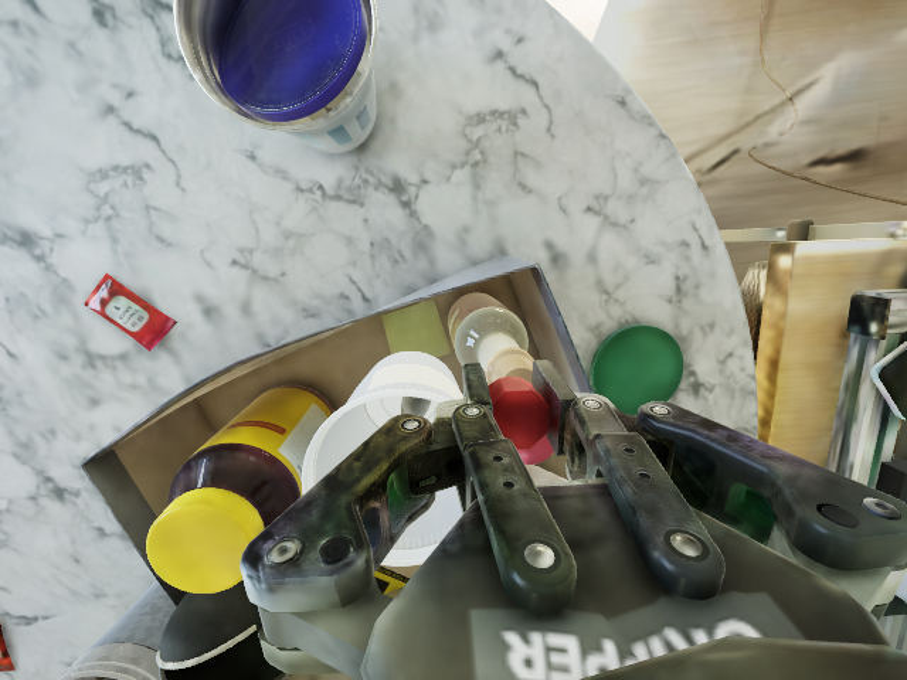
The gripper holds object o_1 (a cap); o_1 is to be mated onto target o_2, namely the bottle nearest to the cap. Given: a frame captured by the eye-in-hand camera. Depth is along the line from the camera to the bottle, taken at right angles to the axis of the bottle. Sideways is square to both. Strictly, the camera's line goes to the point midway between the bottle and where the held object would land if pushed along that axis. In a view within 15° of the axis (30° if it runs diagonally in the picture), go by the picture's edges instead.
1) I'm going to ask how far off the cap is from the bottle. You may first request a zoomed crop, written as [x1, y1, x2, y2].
[400, 300, 550, 450]
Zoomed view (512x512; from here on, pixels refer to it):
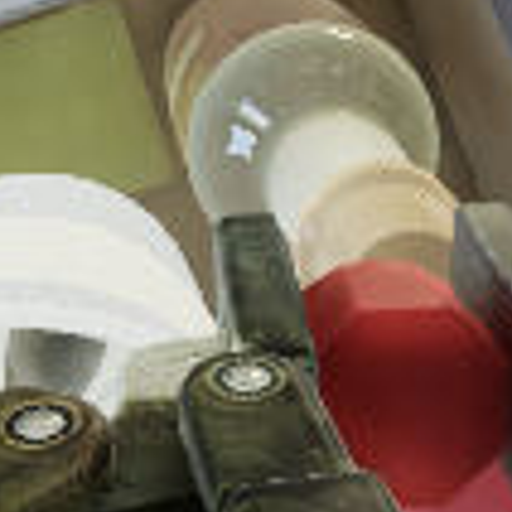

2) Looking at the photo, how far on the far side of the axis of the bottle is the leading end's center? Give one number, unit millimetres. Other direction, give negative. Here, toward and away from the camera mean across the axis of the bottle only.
-7.5

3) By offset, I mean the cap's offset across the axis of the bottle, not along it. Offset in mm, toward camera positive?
7.5 mm

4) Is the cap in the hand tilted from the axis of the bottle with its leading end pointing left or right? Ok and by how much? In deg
Right, 1°

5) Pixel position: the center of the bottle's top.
(410, 291)

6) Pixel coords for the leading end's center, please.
(375, 356)

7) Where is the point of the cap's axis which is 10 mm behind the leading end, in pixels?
(393, 392)

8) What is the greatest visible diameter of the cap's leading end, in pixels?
205 px

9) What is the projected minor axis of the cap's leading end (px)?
189 px

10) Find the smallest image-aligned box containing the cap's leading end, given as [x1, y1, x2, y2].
[272, 258, 477, 452]

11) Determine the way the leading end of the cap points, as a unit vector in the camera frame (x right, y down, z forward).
[-0.06, -0.23, 0.97]

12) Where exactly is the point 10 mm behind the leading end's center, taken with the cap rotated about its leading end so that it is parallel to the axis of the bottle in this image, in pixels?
(393, 391)

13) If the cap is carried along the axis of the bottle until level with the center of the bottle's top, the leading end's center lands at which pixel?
(332, 278)
